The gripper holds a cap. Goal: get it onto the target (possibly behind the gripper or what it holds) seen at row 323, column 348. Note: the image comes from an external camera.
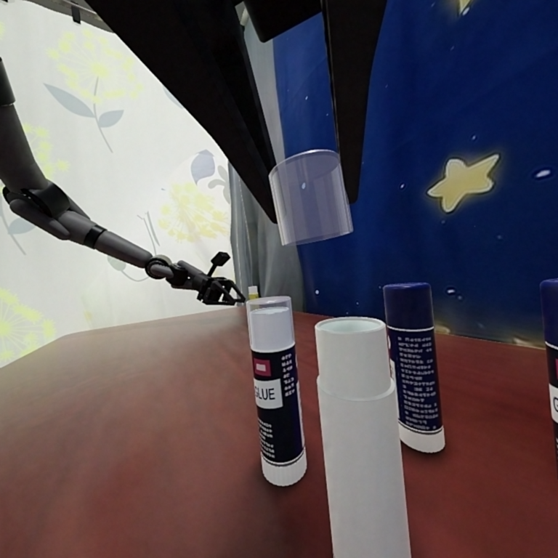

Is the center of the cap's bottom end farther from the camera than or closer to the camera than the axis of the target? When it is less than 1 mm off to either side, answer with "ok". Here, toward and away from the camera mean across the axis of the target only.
Farther
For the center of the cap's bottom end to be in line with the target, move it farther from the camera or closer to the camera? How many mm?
Closer, 2.7 mm
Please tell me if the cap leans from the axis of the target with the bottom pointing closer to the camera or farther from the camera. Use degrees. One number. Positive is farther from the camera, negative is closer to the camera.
5
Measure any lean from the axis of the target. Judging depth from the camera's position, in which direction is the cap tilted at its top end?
Toward the camera's position
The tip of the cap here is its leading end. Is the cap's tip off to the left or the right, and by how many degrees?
The right, 5°
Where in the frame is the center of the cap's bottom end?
(316, 239)
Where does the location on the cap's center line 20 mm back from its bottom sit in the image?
(306, 182)
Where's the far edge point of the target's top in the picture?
(346, 317)
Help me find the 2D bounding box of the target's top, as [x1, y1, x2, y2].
[315, 316, 385, 332]
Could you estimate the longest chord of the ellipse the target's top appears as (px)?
70 px
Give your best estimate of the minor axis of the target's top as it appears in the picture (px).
16 px
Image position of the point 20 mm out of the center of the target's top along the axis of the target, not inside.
(342, 264)
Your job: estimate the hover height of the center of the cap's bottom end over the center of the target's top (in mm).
30.0 mm
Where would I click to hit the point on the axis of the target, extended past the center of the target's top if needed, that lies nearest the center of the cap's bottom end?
(340, 234)
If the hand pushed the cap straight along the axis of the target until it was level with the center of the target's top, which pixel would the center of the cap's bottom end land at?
(324, 322)
